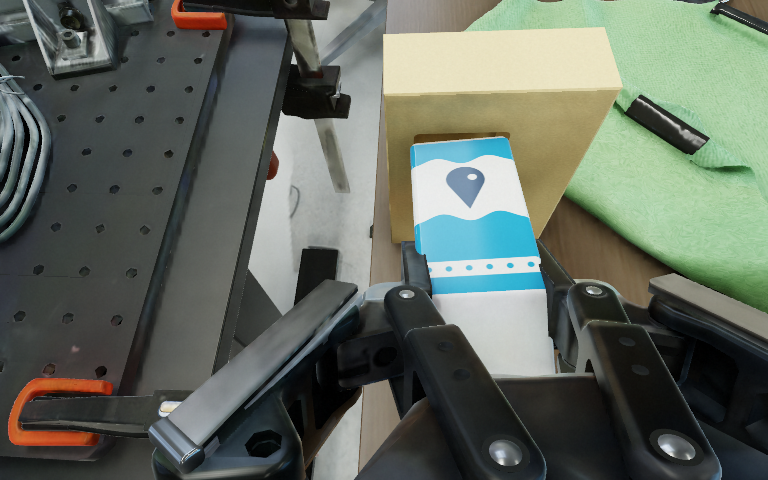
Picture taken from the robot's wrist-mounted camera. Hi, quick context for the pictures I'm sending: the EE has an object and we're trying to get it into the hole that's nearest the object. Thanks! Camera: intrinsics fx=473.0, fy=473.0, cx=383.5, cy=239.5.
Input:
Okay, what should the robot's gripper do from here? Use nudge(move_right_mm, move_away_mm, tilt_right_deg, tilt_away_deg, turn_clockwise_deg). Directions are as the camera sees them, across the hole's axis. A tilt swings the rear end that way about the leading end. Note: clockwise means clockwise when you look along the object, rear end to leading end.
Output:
nudge(0.3, 4.6, -2, 15, 5)
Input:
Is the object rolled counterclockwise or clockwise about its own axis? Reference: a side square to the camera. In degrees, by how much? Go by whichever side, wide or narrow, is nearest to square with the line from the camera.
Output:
6° clockwise
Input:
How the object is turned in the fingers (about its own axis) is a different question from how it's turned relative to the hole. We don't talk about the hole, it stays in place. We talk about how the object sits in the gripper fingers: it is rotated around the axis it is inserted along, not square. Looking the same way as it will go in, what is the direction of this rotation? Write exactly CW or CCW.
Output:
CCW
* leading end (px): [458, 174]
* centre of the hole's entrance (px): [457, 162]
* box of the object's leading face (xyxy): [410, 133, 506, 209]
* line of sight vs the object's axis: 41°
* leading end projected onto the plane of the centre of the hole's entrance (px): [456, 156]
